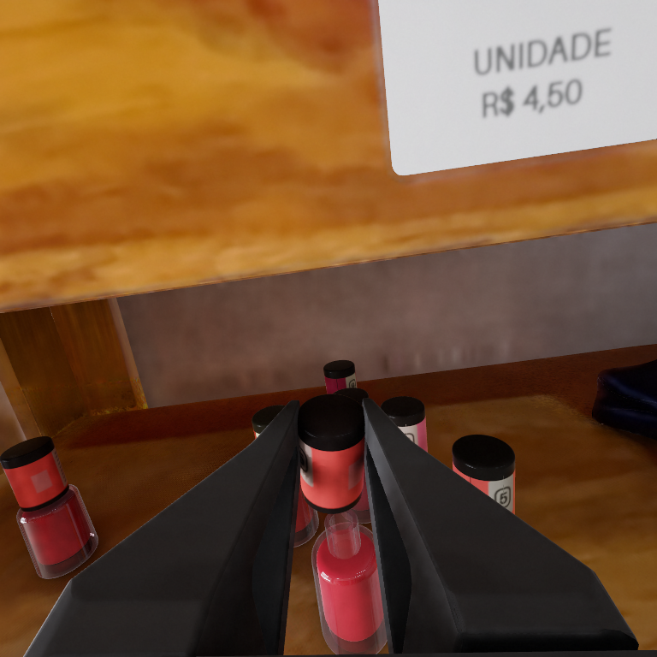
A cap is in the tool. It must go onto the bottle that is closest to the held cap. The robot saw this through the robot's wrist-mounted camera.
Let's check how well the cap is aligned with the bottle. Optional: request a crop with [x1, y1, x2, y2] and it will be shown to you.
[150, 380, 400, 630]
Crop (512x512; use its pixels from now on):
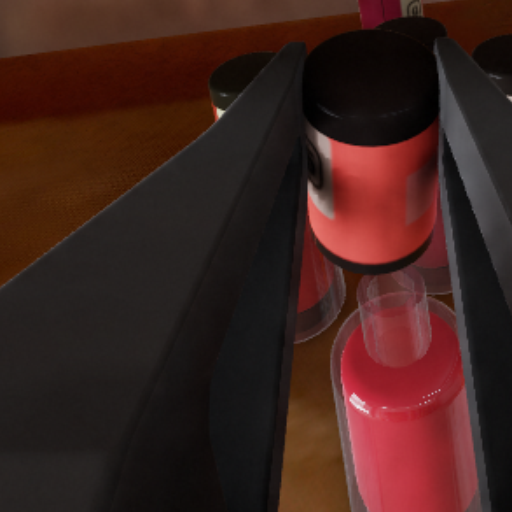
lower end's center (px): (372, 218)
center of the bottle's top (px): (390, 288)
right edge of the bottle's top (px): (424, 282)
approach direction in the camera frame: [0.13, 0.96, 0.25]
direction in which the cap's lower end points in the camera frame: [0.01, 0.91, 0.41]
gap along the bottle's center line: 22 mm
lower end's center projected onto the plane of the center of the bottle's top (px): (388, 322)
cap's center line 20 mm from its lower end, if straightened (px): (356, 115)
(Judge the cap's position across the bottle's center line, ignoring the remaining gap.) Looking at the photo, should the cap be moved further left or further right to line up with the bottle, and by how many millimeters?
Further right, 1 mm
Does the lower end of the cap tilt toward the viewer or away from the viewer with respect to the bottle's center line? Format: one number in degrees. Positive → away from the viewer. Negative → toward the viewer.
10
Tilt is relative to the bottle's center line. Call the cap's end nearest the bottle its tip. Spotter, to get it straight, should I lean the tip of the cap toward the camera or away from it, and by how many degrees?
Toward the camera, 10°
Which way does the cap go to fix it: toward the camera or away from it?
Away from the camera, 7 mm.
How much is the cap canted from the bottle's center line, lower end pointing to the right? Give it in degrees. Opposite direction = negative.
-6
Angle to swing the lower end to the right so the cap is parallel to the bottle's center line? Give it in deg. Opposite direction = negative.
6
